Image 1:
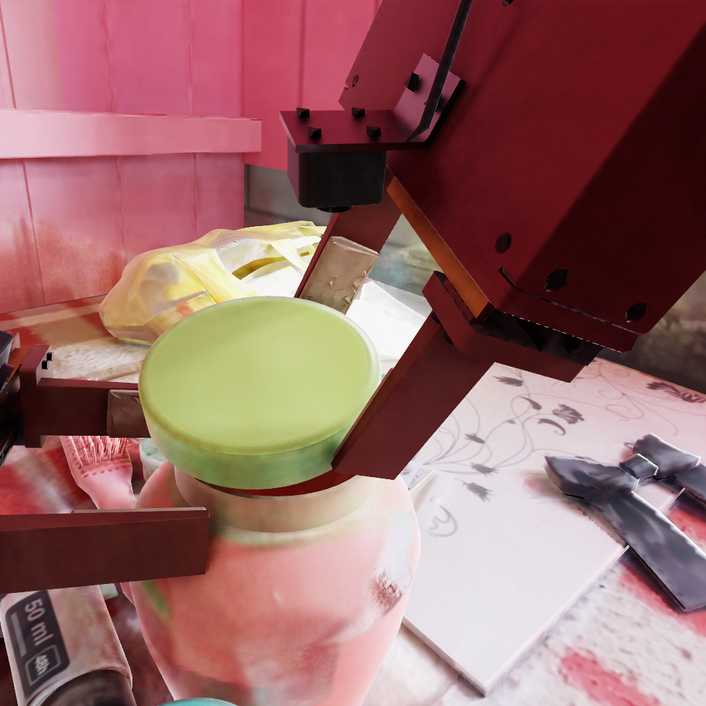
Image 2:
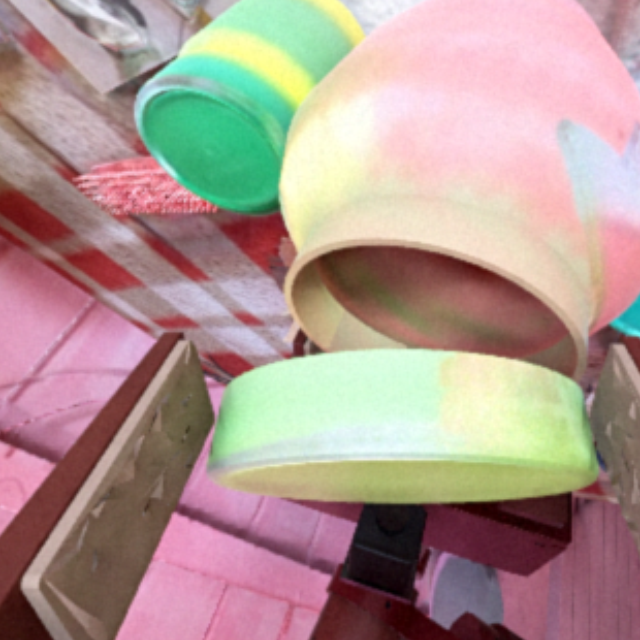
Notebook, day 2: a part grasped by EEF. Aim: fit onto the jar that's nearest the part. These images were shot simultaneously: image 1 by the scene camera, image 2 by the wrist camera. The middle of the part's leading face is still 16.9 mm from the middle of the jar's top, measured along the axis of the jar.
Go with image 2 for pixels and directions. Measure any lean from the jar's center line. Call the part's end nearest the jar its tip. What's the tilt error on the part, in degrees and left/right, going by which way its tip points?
16° left

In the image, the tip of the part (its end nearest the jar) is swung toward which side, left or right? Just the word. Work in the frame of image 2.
left

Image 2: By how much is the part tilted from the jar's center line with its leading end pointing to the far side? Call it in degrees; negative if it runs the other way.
-5

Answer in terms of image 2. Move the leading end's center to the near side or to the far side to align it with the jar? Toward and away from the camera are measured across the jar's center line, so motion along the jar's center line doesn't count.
Near side

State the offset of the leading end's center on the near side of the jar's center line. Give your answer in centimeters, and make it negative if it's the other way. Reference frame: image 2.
-0.6
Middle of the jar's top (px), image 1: [279, 434]
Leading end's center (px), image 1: [265, 394]
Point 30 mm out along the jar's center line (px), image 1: [281, 363]
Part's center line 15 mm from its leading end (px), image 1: [262, 364]
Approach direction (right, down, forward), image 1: [-0.08, 0.91, 0.41]
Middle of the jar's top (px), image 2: [425, 340]
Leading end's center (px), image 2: [404, 411]
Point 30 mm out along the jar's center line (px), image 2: [391, 462]
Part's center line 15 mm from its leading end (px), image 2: [403, 481]
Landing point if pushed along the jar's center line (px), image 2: [421, 349]
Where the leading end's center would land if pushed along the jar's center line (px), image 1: [264, 433]
